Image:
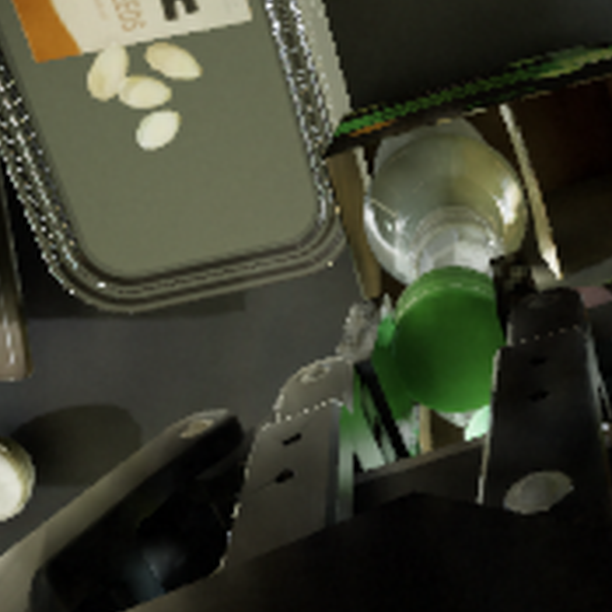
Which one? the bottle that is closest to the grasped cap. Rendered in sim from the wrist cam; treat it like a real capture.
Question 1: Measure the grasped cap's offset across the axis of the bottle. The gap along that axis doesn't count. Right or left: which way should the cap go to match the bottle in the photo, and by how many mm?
Right, 3.9 mm
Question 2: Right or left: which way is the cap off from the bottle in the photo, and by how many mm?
Left, 3.9 mm
